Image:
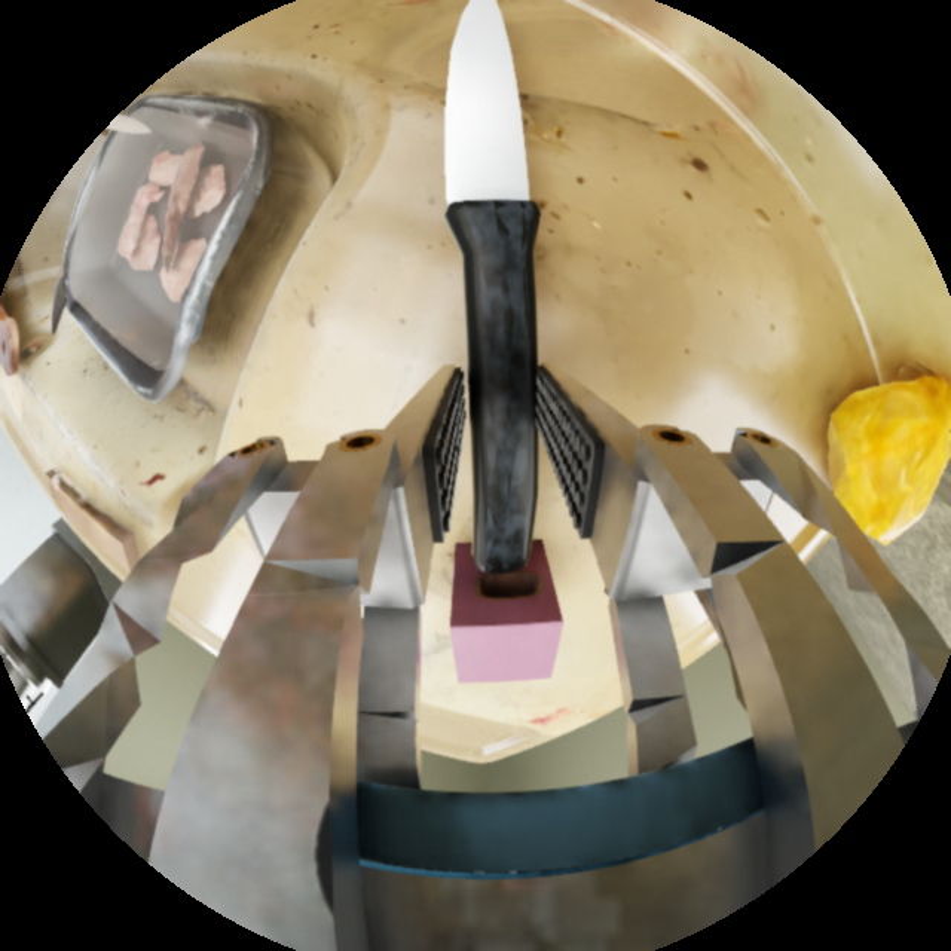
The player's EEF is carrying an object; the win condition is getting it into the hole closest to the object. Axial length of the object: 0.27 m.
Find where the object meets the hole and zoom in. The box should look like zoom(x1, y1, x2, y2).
zoom(330, 360, 680, 710)
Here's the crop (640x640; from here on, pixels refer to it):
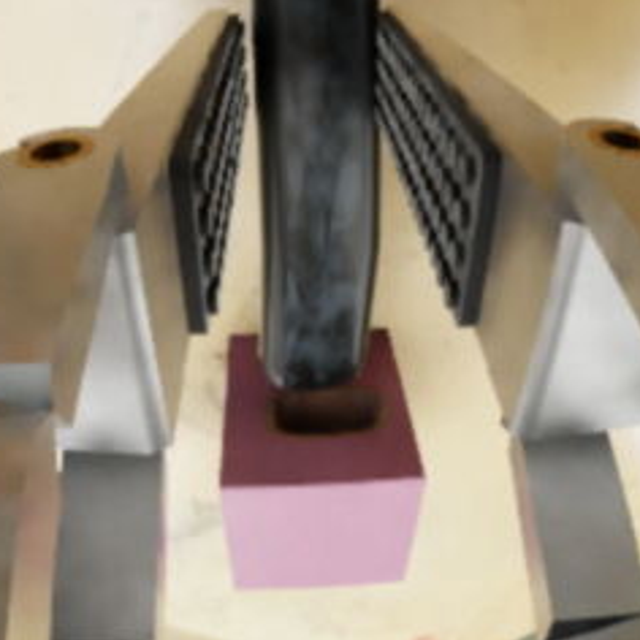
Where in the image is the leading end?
[312, 379]
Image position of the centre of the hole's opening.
[327, 411]
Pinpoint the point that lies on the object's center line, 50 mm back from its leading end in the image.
[313, 203]
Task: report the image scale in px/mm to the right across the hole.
4.1
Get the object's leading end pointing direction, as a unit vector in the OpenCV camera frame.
[0.04, 0.88, 0.47]
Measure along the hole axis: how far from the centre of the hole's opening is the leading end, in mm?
3.4 mm
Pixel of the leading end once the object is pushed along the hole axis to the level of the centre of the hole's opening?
[312, 389]
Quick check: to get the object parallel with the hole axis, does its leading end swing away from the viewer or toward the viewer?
Toward
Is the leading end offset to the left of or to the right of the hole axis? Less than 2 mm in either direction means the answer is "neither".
Left
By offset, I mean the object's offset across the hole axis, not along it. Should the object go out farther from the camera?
No
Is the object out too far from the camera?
Yes
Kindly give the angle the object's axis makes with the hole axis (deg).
2°
